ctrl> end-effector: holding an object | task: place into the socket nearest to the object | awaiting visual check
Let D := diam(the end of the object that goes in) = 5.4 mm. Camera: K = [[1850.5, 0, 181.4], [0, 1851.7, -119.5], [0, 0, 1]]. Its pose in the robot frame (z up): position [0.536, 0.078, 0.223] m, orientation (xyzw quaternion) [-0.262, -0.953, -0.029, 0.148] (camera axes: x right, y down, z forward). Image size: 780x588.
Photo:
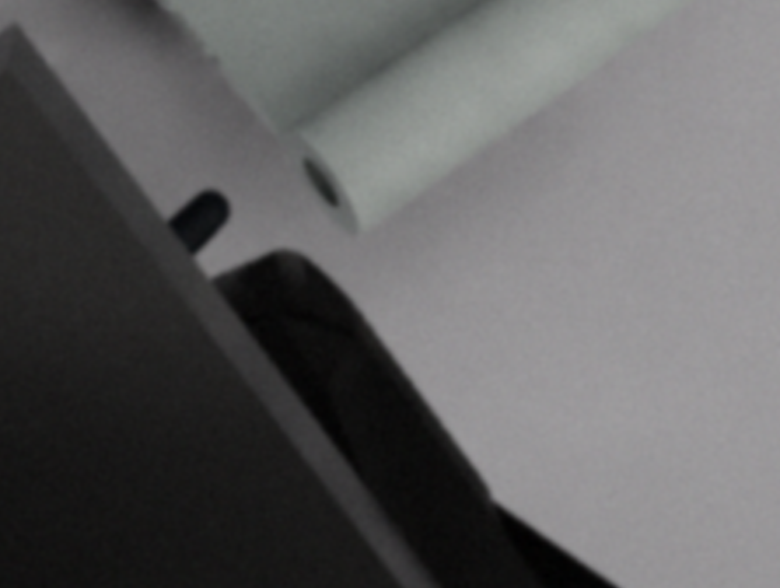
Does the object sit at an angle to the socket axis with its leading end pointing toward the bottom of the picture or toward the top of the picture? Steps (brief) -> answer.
Leading end at (223, 196)
10 mm back along its center line: (152, 266)
If it were straight, that would be at (141, 252)
The difference has a component of 16.9 px toward the bottom of the picture
At about 10.22 px/mm, that's 16.9 / 10.22 = 1.7 mm
Its back end leans asin(1.7 / 10) = 10° that way, so its leading end points toward the top of the picture
Answer: up

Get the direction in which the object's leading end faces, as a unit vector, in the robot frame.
[-0.99, -0.16, -0.03]

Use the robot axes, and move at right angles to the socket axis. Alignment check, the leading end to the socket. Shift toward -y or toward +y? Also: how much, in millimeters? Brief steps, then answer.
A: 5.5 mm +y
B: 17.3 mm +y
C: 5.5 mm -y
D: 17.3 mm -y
Move toward the bottom of the picture ≈ 4.3 mm, along [0.00, 0.95, 0.30]
Move further from the camera ≈ 4.7 mm, along [0.00, 0.30, -0.95]
y: 4.3 × 0.95 + 4.7 × 0.3 = 5.5 mm
Answer: A

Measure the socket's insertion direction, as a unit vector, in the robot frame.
[-1.00, 0.00, 0.00]

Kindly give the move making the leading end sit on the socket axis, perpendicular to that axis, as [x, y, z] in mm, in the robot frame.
[0.0, 5.5, -3.1]

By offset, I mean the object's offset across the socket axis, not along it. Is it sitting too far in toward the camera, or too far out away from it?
Too far in toward the camera

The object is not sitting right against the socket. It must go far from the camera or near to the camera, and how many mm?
Far from the camera, by 4.7 mm.

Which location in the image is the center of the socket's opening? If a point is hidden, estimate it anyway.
(320, 182)

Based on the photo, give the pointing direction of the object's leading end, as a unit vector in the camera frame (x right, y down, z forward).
[0.72, -0.64, 0.27]

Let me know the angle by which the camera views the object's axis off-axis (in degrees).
80°

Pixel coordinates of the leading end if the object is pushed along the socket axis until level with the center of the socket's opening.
(305, 141)
